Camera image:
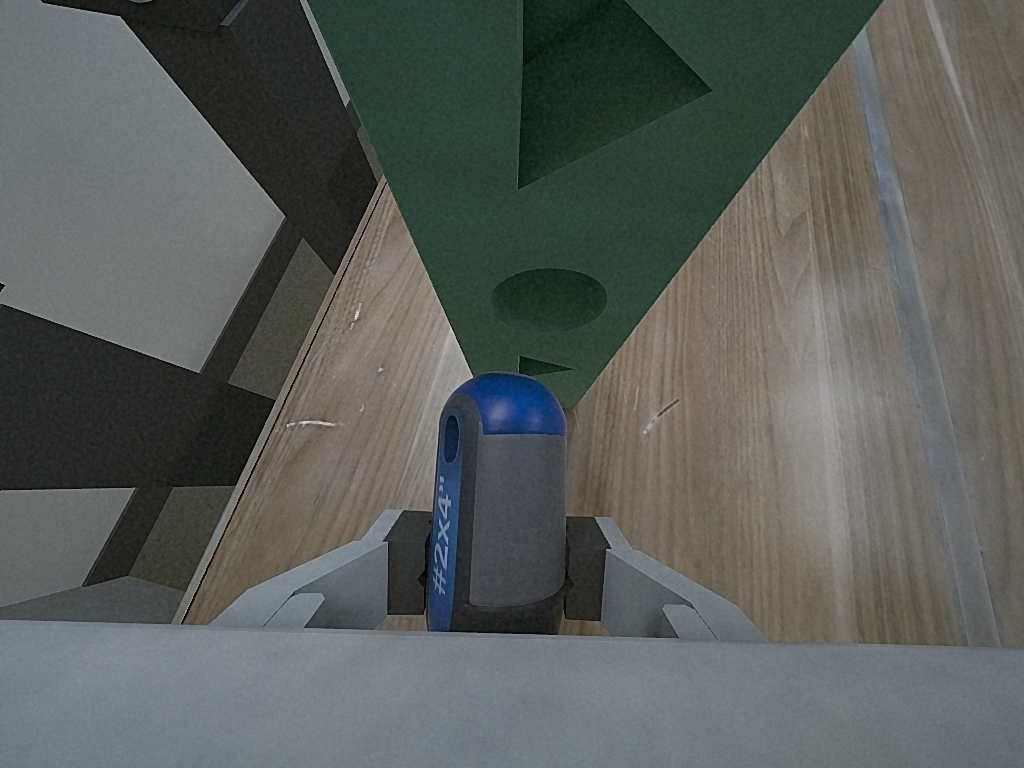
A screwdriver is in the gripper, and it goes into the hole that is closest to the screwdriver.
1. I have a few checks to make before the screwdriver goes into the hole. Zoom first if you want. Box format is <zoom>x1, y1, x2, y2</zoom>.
<zoom>260, 148, 880, 768</zoom>
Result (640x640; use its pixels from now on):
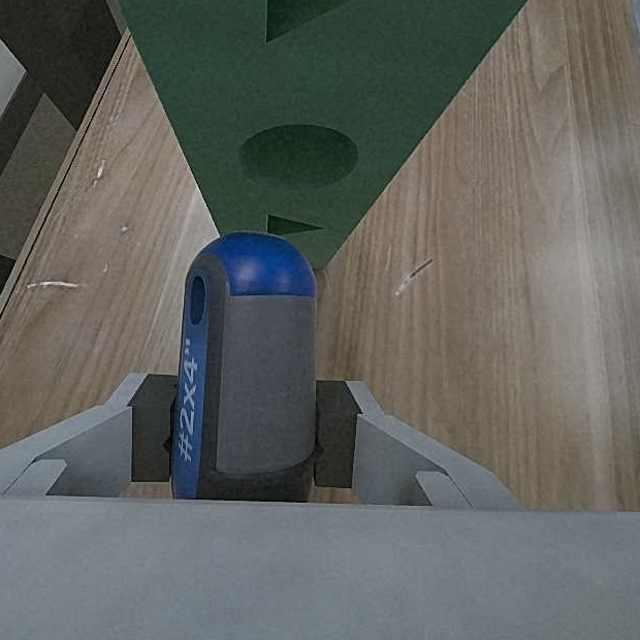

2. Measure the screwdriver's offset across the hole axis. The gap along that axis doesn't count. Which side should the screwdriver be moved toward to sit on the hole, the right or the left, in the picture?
right

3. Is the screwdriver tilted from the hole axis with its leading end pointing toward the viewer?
yes

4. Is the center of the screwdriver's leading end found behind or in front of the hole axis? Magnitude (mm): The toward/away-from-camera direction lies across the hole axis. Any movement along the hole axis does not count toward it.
0.5 mm in front
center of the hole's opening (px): (296, 163)
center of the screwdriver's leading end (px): (253, 234)
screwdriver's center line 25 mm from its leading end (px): (249, 330)
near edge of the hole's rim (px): (301, 123)
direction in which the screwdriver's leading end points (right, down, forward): [0.04, -0.98, 0.18]

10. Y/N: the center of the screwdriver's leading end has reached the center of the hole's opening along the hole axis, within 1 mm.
no
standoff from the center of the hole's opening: 22.3 mm
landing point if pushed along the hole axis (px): (256, 161)
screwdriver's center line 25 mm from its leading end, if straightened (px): (249, 330)
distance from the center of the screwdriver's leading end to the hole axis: 11.4 mm
